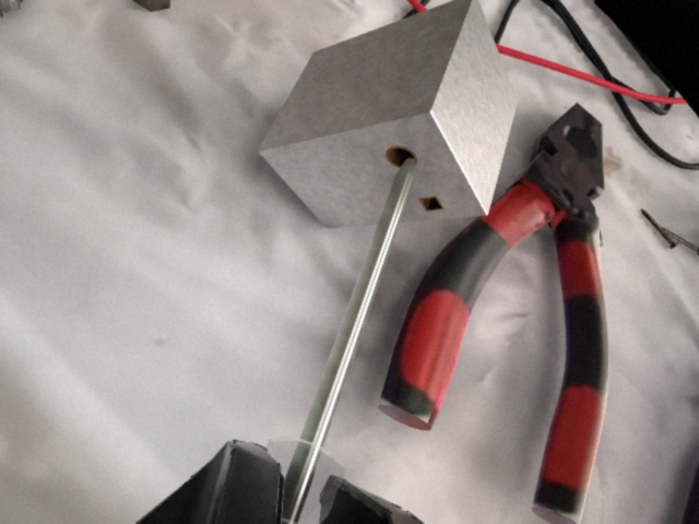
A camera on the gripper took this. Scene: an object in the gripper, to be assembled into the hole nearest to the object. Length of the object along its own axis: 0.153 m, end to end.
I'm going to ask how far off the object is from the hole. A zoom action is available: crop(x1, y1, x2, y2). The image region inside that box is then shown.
crop(340, 100, 480, 240)
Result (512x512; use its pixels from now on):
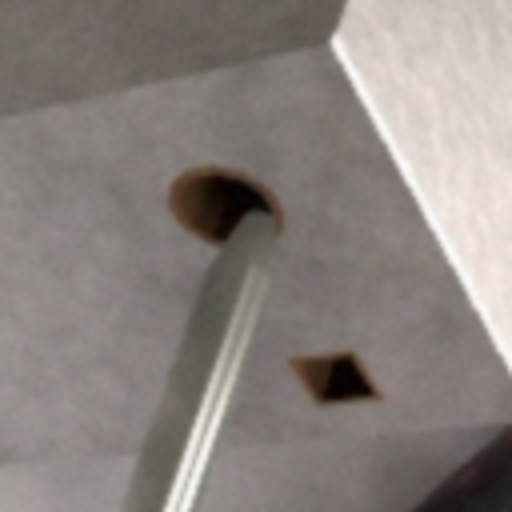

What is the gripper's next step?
Move the object 3 mm left and 3 mm farther from the camera. Then slide it straight in.

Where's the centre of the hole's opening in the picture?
[225, 209]

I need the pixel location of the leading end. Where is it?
[259, 222]

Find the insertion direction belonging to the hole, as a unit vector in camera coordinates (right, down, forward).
[0.33, -0.83, 0.46]

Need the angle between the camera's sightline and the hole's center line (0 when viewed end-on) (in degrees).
50°

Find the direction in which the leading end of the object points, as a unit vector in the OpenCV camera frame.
[0.31, -0.83, 0.46]

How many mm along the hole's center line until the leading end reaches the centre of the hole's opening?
2 mm

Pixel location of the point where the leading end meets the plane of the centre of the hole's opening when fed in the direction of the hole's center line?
[268, 198]

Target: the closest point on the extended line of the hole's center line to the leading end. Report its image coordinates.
[216, 233]
